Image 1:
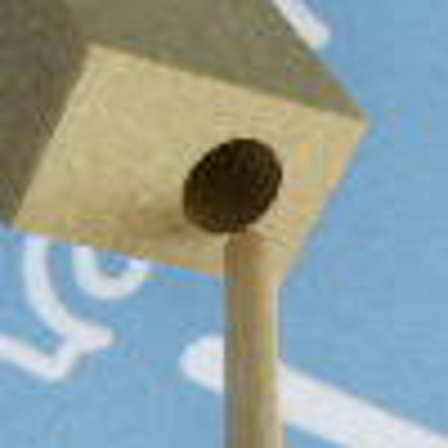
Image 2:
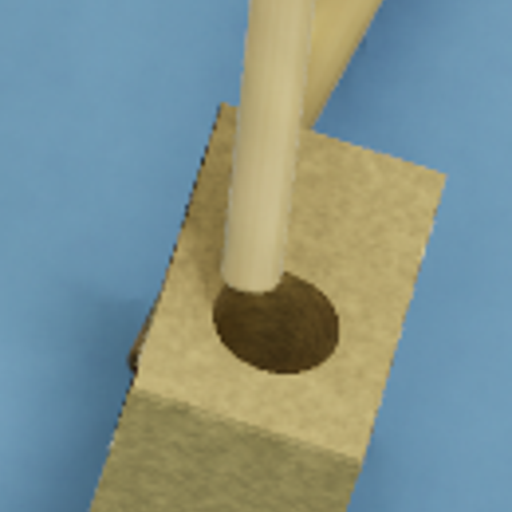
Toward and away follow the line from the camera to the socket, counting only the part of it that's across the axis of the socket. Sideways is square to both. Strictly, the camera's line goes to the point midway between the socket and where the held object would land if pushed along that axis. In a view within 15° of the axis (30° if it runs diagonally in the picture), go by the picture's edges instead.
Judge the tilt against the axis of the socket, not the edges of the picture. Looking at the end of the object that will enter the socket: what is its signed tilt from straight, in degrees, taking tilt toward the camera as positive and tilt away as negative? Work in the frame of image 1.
-12°
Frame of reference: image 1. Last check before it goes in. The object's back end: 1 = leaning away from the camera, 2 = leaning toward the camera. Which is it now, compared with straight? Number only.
2
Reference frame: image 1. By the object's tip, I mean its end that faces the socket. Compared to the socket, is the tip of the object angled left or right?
Right.
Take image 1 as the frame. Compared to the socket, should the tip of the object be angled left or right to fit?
Left.
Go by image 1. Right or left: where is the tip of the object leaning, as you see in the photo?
right
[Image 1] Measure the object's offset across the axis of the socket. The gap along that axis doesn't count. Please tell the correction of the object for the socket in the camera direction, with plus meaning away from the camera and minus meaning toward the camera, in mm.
-2.2 mm
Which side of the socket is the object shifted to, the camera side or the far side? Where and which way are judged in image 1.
The far side, 2.2 mm.
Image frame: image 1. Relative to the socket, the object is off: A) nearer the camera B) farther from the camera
B
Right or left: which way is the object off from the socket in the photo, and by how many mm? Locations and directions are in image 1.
Left, 1.7 mm
